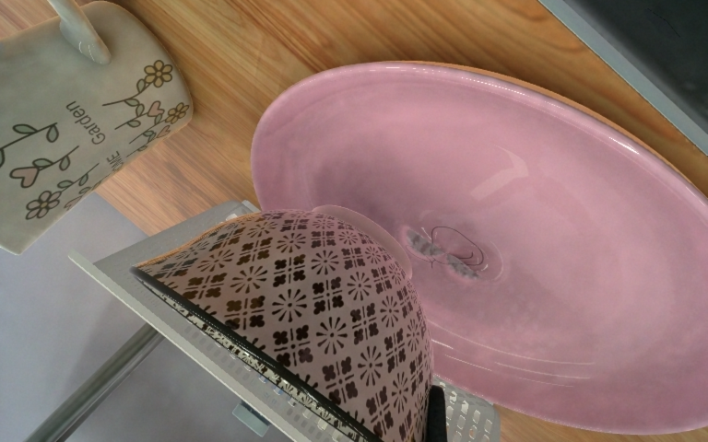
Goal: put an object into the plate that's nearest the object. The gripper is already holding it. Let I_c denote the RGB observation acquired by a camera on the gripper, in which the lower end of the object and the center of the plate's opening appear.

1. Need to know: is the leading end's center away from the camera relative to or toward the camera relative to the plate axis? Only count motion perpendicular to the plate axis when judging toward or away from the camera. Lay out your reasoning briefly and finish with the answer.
Leading end at [359, 246], plate at [425, 290]
Gap along the axis ≈ 3.7 mm
Pushed straight in, it lands at [363, 240]
Its miss has a component of 7.1 px toward the camera
Scale that way ≈ 1.08 px/mm
Offset = 7.1 / 1.08 = 6.6 mm
=> toward
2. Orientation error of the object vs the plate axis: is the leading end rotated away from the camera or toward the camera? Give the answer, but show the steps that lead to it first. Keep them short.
Leading end at [359, 246]
50 mm back along its center line: [289, 347]
If it were straight, that would be at [285, 343]
The difference has a component of 1.2 px away from the camera
At about 0.55 px/mm, that's 1.2 / 0.55 = 2.2 mm
Its tail end leans asin(2.2 / 50) = 3° that way, so its leading end points toward the camera
=> toward
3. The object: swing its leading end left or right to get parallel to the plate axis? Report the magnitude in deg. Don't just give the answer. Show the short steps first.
Leading end at [359, 246]
50 mm back along its center line: [289, 347]
If it were straight, that would be at [285, 343]
The difference has a component of 4.9 px right
At about 2.71 px/mm, that's 4.9 / 2.71 = 1.8 mm
Its tail end leans asin(1.8 / 50) = 2° that way, so its leading end points left
=> right, 2°
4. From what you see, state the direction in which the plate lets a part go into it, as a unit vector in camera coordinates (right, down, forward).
[0.54, -0.67, 0.51]
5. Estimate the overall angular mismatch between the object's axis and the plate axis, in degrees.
3°
